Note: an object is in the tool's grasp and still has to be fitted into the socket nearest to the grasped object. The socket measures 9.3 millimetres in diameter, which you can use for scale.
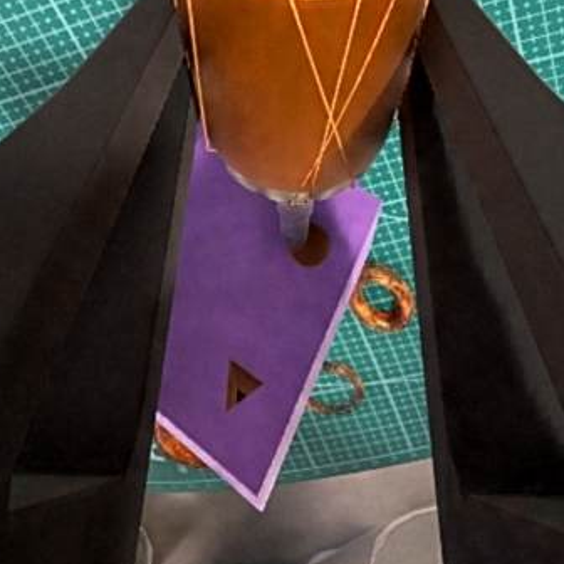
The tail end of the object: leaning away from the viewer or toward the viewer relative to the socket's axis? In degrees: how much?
1° toward

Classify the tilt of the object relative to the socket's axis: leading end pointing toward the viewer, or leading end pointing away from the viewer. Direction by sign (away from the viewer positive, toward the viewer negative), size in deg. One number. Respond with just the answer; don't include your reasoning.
1

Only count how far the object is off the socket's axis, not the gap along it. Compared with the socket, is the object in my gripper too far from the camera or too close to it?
It's too far from the camera.

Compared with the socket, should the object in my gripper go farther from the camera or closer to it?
It should go closer to the camera.
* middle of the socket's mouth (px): (309, 244)
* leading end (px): (294, 234)
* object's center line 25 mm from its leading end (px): (295, 188)
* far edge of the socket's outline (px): (310, 223)
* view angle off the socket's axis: 20°
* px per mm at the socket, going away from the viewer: 4.5
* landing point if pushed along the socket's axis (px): (294, 235)
